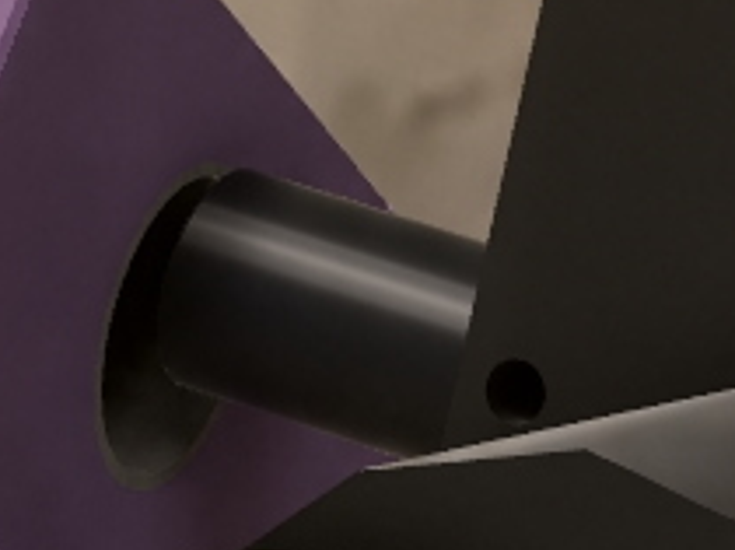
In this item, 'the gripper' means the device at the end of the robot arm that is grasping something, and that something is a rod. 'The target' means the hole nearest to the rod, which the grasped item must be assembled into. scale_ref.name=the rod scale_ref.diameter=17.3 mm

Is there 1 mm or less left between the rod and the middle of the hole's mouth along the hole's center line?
yes
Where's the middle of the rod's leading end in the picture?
(215, 277)
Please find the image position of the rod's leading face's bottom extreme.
(180, 386)
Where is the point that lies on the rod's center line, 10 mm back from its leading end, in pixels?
(329, 313)
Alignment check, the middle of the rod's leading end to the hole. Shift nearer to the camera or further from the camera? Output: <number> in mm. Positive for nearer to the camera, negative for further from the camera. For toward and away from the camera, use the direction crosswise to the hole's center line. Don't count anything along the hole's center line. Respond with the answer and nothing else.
2.4
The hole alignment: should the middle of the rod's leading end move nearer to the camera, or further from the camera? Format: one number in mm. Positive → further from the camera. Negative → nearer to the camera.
-2.4
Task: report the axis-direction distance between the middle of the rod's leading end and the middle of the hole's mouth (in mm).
0.8 mm
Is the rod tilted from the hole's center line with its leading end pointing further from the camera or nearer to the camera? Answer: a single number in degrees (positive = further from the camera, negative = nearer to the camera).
1
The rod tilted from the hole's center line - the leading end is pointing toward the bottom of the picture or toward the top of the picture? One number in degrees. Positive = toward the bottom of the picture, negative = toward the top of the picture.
-3
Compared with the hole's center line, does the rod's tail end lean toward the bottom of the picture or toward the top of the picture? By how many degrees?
down, 3°
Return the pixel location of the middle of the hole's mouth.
(178, 326)
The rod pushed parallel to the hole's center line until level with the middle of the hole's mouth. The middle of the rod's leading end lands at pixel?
(205, 274)
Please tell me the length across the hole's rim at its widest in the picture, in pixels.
308 px
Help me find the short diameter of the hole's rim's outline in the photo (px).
131 px
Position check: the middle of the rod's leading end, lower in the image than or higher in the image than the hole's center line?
higher
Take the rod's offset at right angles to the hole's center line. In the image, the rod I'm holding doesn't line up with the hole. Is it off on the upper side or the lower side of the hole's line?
upper
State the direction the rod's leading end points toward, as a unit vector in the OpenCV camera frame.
[-0.89, -0.27, 0.37]
